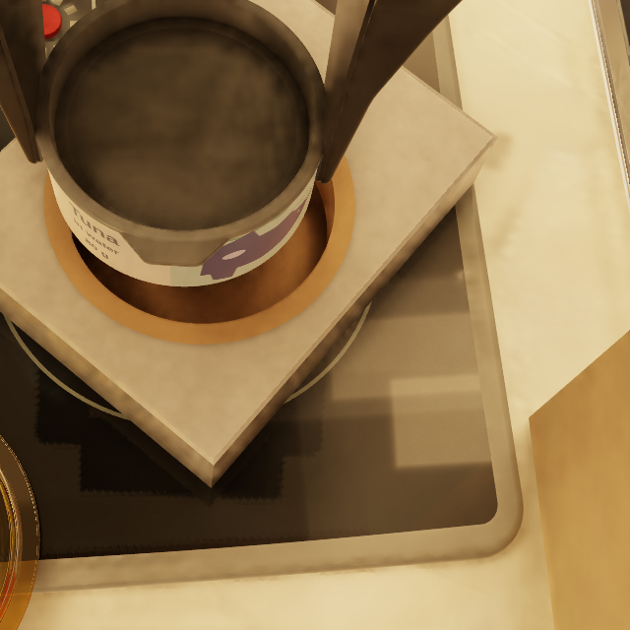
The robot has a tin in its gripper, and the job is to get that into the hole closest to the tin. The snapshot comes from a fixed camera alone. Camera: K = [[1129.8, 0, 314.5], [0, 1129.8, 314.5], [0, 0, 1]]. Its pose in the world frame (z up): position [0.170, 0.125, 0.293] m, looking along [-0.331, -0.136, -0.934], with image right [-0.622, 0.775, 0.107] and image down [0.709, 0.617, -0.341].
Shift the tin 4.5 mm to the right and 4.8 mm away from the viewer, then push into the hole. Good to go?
Not yet. That move goes the wrong way. Shift the tin 4.5 mm to the right and 4.8 mm toward the viewer. Then guide it straight in.
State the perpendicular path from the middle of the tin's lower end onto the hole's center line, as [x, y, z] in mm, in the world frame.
[0.7, 6.5, 0.0]
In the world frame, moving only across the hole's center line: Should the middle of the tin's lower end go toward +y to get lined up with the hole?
yes
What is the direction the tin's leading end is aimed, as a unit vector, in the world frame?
[-0.02, -0.01, -1.00]
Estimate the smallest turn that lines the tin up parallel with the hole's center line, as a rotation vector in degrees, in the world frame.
[0, -1, 0]
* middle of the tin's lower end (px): (184, 164)
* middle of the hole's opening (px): (201, 197)
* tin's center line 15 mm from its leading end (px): (183, 136)
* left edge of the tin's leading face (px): (51, 161)
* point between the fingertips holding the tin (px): (185, 167)
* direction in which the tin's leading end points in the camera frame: [-0.10, 0.32, 0.94]
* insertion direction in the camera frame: [-0.11, 0.34, 0.93]
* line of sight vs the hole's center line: 26 degrees
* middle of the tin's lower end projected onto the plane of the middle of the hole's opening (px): (184, 180)
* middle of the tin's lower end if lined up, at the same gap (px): (202, 182)
